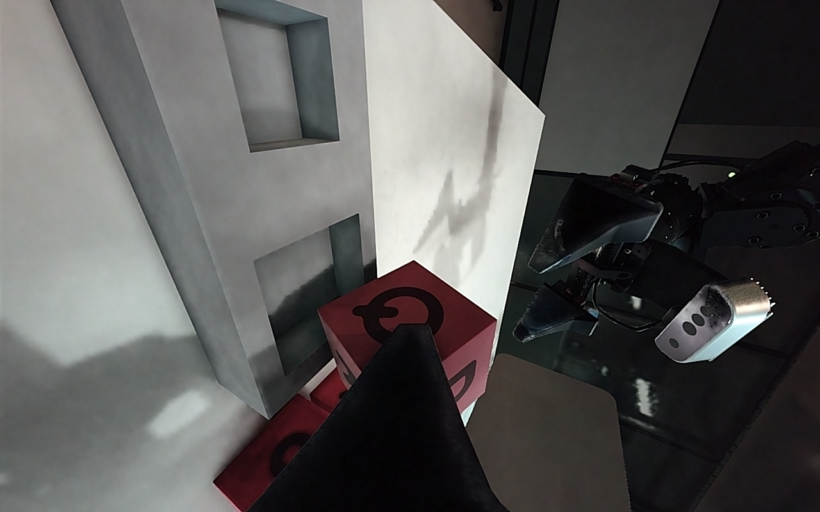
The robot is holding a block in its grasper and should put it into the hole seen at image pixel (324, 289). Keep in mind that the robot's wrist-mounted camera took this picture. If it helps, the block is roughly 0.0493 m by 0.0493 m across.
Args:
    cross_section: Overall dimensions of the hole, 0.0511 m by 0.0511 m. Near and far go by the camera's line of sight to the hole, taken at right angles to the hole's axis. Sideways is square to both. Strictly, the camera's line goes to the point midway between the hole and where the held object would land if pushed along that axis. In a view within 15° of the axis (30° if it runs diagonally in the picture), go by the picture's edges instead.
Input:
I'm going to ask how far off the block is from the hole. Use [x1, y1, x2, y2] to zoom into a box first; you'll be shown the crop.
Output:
[170, 170, 450, 450]
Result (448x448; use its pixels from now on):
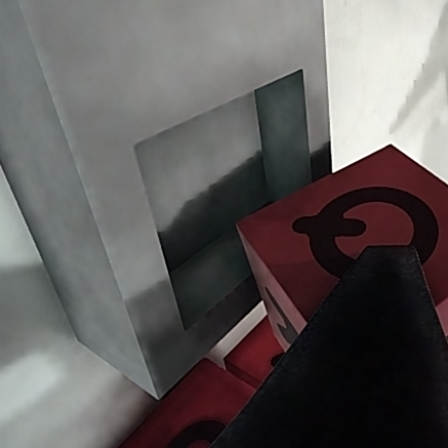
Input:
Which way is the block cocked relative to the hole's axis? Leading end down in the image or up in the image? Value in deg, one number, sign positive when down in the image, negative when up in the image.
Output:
-19
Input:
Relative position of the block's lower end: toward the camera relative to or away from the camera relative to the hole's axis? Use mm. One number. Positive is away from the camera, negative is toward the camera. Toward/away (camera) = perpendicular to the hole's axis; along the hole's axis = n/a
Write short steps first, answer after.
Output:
Leading end at (330, 240), hole at (247, 191)
Gap along the axis ≈ 11.1 mm
Pushed straight in, it lands at (301, 228)
Its miss has a component of 64.0 px away from the camera
Scale that way ≈ 2.05 px/mm
Offset = 64.0 / 2.05 = 31.2 mm
Answer: 31.2
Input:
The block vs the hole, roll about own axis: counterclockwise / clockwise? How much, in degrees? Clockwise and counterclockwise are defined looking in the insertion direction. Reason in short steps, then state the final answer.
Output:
Across its leading end, its midline runs from (256, 284) to (394, 202)
Matched to the hole, that would run from (254, 275) to (394, 211)
So it's rolled about 9° counterclockwise
Answer: 9° counterclockwise
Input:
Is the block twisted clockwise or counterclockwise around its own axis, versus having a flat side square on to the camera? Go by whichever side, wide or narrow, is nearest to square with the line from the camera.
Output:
clockwise
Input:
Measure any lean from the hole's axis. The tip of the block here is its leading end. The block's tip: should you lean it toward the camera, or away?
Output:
toward
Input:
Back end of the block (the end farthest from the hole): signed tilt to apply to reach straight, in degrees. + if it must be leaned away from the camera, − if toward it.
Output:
13°
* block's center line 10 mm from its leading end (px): (349, 260)
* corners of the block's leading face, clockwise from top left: (234, 221), (390, 142), (397, 252), (273, 334)
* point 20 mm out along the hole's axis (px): (309, 215)
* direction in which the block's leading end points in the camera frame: [-0.61, -0.44, 0.66]
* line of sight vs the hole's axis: 51°
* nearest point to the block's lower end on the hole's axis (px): (281, 204)
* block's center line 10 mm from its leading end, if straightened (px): (358, 251)
